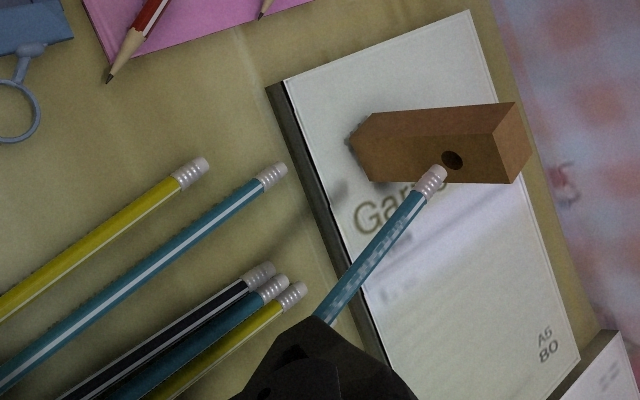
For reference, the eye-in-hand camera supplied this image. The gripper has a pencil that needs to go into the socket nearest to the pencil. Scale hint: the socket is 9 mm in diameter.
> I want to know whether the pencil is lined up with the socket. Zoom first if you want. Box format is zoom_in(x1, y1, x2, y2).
zoom_in(380, 100, 530, 250)
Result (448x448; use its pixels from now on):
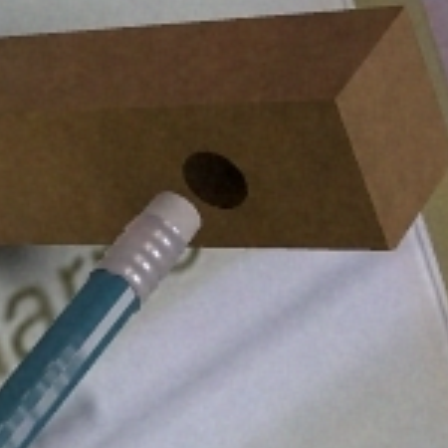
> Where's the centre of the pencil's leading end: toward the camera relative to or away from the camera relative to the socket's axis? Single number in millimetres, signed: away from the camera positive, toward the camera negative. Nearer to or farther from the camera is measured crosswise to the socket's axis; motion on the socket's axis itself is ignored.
-4.8
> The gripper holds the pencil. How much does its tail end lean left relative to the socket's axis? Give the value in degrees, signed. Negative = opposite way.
1
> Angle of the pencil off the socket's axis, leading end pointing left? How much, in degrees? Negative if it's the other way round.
-1
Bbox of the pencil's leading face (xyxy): [156, 188, 203, 230]
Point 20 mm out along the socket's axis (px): (139, 277)
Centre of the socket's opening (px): (214, 180)
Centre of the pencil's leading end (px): (179, 209)
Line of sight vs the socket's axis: 47°
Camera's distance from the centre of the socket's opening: 25.4 cm
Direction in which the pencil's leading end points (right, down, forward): [0.59, -0.66, 0.46]
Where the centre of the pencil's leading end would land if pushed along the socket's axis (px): (223, 153)
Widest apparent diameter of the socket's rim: 71 px
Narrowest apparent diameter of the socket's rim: 48 px
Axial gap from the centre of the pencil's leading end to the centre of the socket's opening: 11.6 mm
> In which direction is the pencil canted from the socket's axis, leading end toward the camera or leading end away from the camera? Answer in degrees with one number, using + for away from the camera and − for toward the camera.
-5
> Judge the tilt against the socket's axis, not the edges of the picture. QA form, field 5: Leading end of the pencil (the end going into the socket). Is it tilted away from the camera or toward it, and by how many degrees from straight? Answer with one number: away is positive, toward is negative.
-5°
